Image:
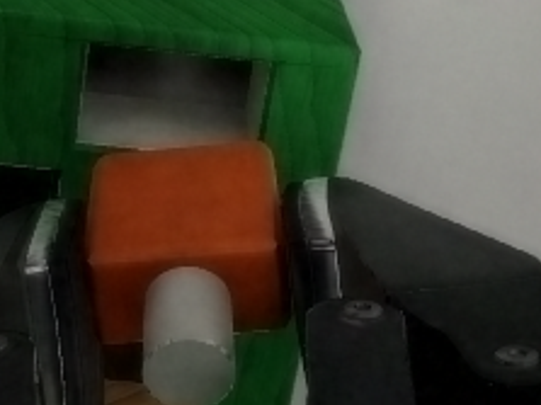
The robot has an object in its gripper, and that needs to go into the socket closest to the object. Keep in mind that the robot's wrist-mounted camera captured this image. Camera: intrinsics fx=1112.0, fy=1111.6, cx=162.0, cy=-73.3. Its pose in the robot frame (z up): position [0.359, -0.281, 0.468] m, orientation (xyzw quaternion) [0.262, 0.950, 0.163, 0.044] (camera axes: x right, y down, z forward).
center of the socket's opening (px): (172, 105)
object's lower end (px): (186, 184)
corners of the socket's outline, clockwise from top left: (84, 42), (273, 63), (256, 166), (73, 146)
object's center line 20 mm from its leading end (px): (187, 278)
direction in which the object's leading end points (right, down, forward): [0.01, -0.35, 0.94]
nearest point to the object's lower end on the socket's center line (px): (172, 137)
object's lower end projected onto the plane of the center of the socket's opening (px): (184, 150)

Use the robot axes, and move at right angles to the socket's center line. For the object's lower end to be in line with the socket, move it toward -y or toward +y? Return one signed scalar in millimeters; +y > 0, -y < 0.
-7.1

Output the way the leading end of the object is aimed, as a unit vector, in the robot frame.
[-0.02, -0.01, -1.00]

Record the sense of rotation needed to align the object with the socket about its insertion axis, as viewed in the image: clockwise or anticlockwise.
clockwise

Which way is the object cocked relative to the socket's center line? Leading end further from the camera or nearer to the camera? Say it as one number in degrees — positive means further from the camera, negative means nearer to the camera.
-1

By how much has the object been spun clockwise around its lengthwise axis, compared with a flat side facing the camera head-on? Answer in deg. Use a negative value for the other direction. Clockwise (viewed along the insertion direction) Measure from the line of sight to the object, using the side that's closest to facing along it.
-5

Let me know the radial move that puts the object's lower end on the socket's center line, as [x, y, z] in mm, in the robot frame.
[-2.1, -7.1, 0.0]

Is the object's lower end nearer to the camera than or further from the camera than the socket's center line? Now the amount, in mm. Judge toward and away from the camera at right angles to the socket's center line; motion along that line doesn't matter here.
7.3 mm further

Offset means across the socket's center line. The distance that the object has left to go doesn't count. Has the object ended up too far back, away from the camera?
Yes

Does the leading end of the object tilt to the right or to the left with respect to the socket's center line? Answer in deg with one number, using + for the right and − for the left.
+1

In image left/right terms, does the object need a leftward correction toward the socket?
Yes

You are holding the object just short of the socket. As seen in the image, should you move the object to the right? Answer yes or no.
No
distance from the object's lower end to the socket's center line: 7.4 mm
